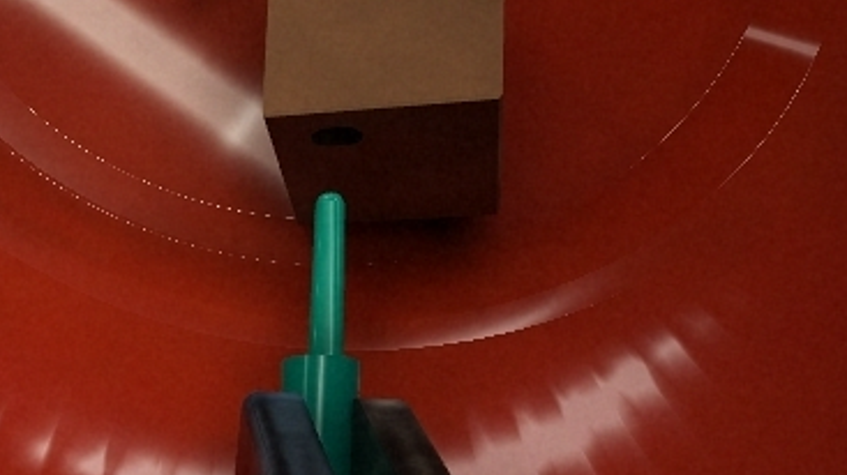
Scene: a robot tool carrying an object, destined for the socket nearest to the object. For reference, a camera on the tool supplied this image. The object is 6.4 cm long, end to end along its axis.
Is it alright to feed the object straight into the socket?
Not yet. Swing the object's tail end 6° closer to the camera, pivoting on its leading end. Move the object 2.3 mm farther from the camera. Then guide it straight in.
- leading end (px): x=330, y=194
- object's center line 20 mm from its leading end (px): x=325, y=347
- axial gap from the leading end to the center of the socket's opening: 9.2 mm
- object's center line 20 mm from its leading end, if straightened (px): x=324, y=343
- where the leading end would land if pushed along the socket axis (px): x=333, y=128
